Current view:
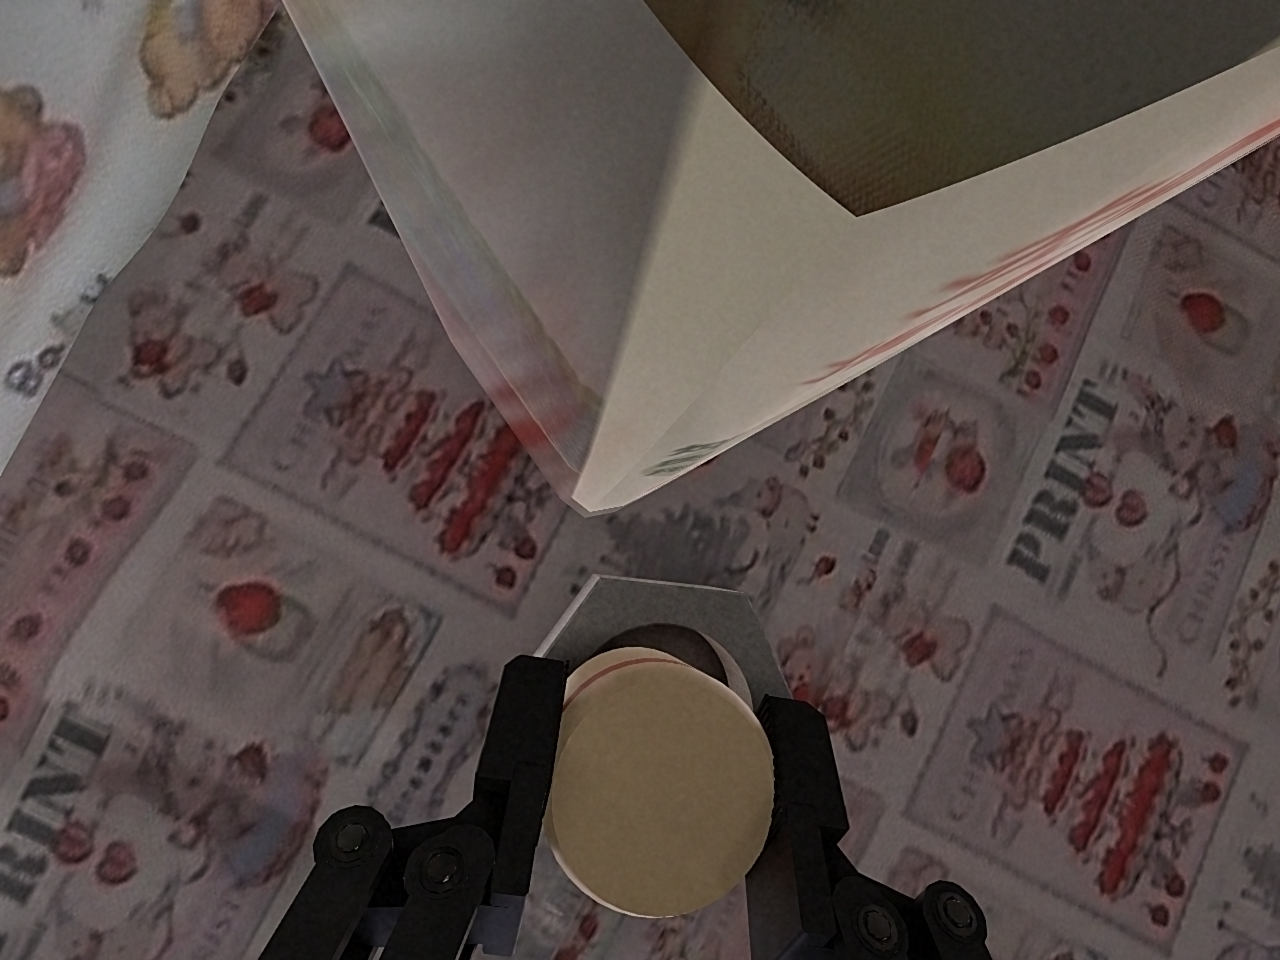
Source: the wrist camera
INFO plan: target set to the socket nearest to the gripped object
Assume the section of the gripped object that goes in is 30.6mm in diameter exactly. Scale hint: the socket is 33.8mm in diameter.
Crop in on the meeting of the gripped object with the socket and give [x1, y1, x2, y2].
[400, 560, 790, 950]
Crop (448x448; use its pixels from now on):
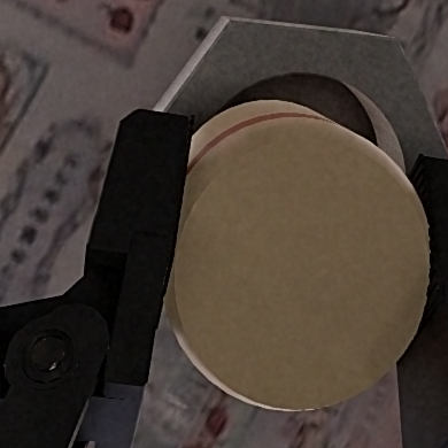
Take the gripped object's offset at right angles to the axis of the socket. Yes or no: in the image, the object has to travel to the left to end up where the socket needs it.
No
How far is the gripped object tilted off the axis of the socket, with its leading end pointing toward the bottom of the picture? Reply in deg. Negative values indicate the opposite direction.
1
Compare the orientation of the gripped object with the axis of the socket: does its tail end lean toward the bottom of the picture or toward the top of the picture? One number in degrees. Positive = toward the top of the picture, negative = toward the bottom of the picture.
1
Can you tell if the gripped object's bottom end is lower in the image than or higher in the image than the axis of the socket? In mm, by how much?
Lower, 1.5 mm
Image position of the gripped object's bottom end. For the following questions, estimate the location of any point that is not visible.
(268, 203)
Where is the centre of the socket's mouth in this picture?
(299, 182)
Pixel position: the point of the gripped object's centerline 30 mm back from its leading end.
(300, 268)
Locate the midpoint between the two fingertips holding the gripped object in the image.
(295, 158)
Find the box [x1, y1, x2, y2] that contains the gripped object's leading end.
[165, 99, 368, 311]
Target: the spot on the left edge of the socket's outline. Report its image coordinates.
(190, 185)
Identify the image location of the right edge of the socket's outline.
(406, 180)
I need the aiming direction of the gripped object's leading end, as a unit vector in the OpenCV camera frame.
[-0.13, 0.13, 0.98]
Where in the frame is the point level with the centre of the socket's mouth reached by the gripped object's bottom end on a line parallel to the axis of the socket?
(264, 193)
